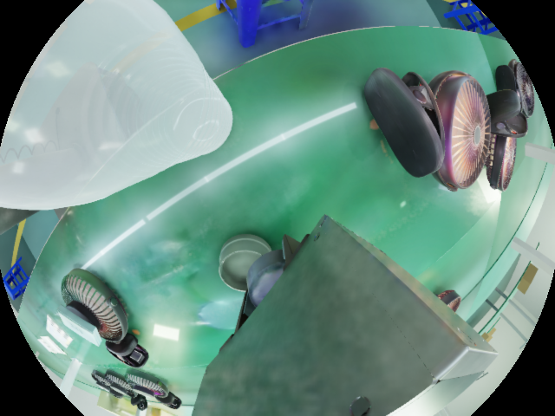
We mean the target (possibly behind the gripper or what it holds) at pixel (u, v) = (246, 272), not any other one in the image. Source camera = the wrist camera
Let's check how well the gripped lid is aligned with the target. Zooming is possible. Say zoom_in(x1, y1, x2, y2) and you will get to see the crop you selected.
zoom_in(180, 200, 380, 400)
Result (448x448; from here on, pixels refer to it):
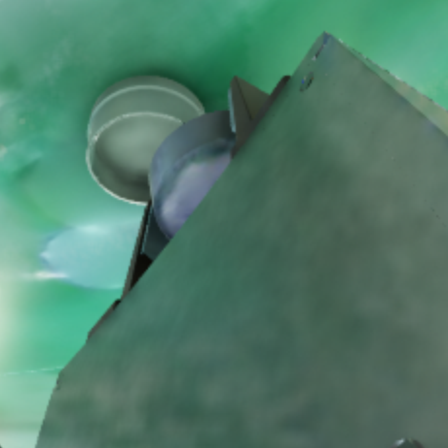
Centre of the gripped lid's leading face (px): (222, 172)
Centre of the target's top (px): (147, 161)
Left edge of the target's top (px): (86, 164)
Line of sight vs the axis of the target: 39°
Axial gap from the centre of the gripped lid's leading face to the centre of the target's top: 22 mm
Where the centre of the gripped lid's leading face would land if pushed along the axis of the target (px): (216, 141)

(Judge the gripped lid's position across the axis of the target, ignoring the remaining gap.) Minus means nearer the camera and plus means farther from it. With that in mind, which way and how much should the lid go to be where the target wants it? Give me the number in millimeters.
+9 mm

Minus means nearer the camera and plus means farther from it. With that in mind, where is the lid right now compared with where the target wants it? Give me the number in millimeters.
-9 mm

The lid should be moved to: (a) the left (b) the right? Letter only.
a

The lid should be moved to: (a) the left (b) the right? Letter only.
a

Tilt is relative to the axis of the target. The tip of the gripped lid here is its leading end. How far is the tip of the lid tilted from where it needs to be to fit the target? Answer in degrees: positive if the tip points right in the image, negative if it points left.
-6°

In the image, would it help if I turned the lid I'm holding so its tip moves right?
Yes
